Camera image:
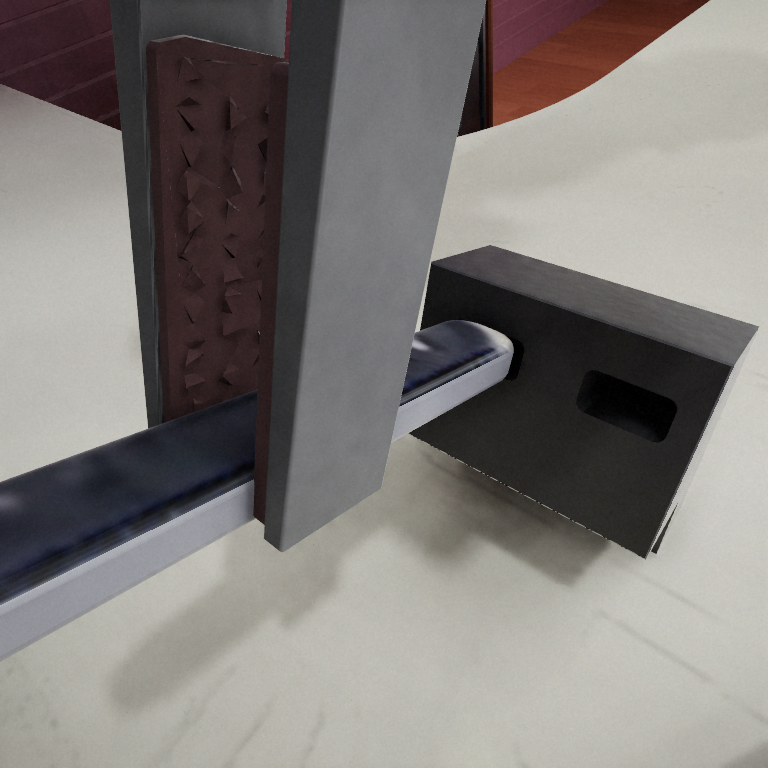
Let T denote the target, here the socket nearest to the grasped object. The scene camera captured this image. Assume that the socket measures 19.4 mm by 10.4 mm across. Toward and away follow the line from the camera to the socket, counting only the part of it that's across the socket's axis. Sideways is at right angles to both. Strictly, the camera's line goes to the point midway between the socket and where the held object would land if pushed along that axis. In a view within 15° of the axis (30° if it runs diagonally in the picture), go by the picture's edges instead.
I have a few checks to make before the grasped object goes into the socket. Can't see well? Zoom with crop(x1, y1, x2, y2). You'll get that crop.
crop(390, 250, 590, 450)
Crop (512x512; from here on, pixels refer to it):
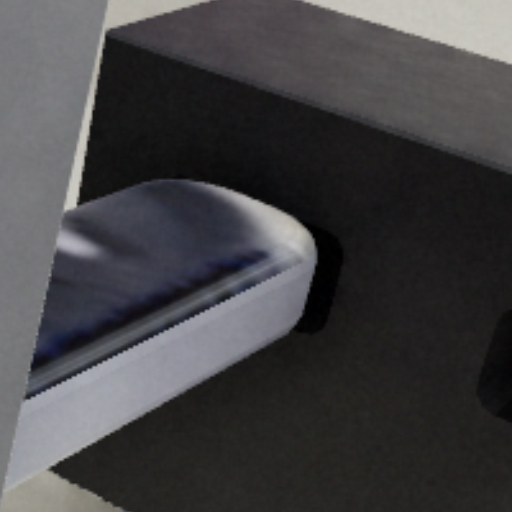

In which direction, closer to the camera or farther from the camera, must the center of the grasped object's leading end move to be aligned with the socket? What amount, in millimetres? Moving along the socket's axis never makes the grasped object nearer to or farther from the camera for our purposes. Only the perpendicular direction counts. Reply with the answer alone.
Farther, 3 mm

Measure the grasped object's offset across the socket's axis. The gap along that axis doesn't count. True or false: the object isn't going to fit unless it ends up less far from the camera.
False

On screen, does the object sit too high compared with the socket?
Yes

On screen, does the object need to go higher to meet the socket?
No

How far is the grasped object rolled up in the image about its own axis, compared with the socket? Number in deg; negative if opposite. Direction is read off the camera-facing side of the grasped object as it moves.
-0.6

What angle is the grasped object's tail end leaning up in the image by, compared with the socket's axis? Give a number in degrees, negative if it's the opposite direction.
+2.0

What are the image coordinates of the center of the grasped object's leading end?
(250, 240)

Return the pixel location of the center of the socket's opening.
(241, 253)

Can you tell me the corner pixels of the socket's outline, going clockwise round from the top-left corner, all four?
(164, 167), (349, 239), (322, 341), (145, 266)

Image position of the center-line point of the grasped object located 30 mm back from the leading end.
(51, 330)

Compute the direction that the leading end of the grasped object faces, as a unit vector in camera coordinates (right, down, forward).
[0.63, -0.28, 0.73]

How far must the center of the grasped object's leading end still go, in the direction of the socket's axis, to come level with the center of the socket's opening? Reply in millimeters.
3 mm

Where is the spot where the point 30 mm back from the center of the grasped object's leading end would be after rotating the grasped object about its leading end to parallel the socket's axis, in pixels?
(56, 343)

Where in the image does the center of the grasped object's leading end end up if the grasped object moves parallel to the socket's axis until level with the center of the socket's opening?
(263, 233)

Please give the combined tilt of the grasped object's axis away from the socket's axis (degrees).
2.0°
